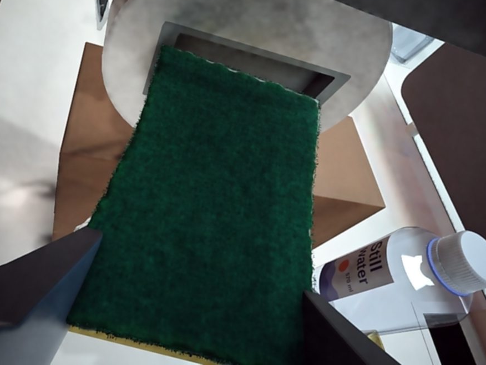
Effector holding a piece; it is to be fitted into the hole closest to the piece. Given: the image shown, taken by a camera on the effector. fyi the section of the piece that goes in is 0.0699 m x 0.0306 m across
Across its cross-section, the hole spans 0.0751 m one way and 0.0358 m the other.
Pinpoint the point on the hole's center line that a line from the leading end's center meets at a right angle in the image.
x=247, y=97

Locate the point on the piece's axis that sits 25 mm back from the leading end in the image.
x=222, y=137

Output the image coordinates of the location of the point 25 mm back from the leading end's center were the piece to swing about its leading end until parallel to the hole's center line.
x=237, y=140

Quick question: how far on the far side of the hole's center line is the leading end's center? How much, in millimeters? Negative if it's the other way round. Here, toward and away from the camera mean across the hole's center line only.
-4.7

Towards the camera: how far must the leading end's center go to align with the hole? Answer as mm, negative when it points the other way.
-4.7

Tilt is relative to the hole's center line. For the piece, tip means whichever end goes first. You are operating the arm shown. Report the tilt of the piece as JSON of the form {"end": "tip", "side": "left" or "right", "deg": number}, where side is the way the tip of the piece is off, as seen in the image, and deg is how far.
{"end": "tip", "side": "right", "deg": 14}

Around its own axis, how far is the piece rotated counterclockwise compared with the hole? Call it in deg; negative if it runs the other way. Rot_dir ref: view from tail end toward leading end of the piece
6

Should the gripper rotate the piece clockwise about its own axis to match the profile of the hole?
Yes

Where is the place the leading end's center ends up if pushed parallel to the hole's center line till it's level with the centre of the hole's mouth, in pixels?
x=230, y=80

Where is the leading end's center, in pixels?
x=231, y=92

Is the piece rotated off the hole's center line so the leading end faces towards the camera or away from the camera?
Away

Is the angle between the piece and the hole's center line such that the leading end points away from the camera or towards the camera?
Away

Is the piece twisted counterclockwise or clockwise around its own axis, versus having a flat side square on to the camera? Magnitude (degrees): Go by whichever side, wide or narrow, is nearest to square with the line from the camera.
10° clockwise

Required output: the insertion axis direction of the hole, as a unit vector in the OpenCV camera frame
[-0.06, -0.84, 0.54]
